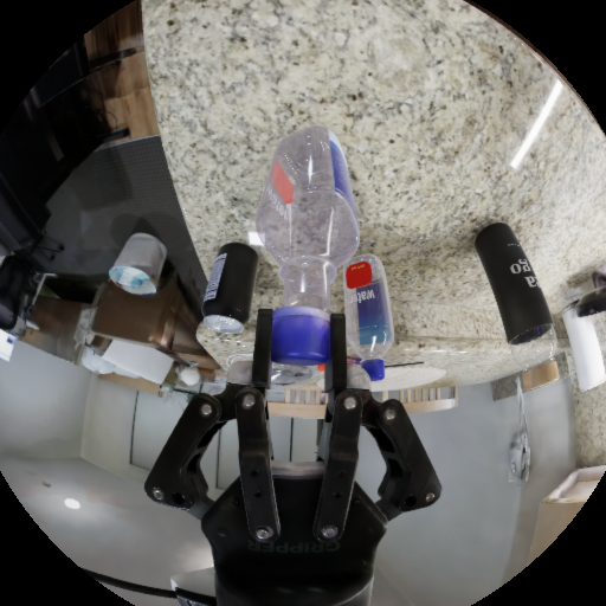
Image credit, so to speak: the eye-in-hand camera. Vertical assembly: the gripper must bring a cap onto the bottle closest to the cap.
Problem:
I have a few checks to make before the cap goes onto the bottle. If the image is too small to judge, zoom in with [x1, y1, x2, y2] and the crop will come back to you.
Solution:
[220, 270, 340, 390]
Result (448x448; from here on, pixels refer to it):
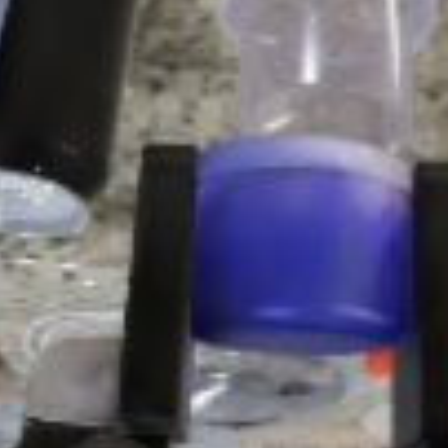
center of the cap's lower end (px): [300, 175]
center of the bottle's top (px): [323, 127]
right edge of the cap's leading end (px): [411, 178]
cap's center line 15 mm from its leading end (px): [296, 281]
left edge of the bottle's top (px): [232, 123]
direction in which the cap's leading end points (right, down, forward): [0.03, -0.92, 0.38]
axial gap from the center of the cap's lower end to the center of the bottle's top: 0.73 cm
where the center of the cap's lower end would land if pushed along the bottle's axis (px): [302, 128]
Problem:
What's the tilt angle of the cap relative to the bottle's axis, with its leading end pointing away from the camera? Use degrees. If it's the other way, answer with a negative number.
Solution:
-6
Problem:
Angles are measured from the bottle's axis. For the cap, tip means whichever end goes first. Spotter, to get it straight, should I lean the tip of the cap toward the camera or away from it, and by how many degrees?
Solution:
Away from the camera, 6°
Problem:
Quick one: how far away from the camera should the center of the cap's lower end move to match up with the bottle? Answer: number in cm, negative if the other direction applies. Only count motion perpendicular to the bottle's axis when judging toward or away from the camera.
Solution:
-0.06
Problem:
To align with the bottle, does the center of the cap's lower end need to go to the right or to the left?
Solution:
right
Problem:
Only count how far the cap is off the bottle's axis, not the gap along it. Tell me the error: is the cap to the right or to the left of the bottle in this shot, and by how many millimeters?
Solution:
To the left, 2.9 millimeters
